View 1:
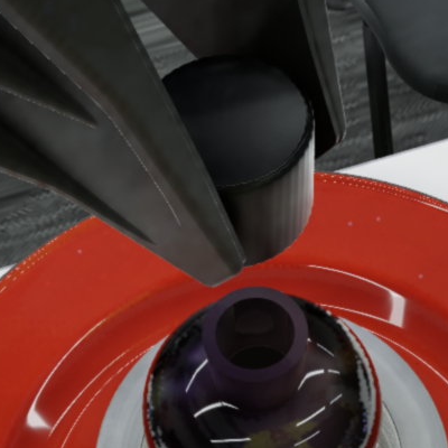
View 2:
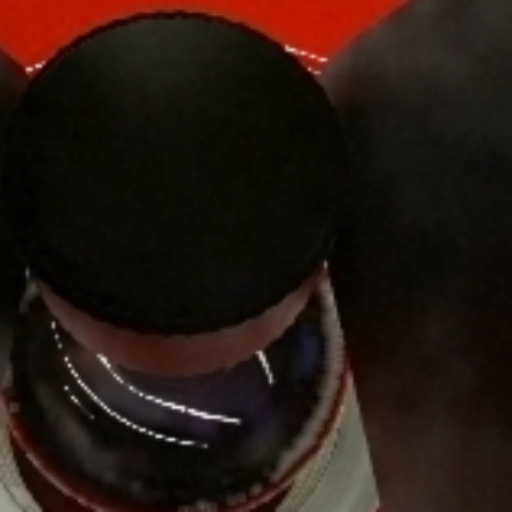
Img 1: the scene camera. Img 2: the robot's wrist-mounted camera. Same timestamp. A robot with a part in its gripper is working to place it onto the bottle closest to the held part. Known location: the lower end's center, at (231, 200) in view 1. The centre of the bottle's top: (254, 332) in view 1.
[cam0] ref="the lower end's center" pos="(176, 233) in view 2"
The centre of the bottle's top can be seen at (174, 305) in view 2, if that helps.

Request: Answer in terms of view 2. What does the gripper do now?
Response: Shift the part 2.7 mm toward the top of the picture. Then guide it straight on.
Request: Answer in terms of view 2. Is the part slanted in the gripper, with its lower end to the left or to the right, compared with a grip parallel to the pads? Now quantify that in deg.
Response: 0.0°
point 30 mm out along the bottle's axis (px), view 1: (248, 258)
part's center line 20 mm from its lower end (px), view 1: (224, 121)
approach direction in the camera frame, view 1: [0.07, 0.48, 0.88]
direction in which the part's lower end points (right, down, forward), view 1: [0.06, 0.48, 0.87]
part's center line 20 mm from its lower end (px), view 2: (175, 159)
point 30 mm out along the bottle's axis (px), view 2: (177, 247)
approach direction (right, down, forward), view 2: [0.03, 0.39, 0.92]
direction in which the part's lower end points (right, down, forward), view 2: [0.04, 0.39, 0.92]
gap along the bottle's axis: 45.6 mm
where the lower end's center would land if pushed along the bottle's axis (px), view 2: (171, 325)
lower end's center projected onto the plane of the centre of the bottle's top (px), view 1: (244, 325)
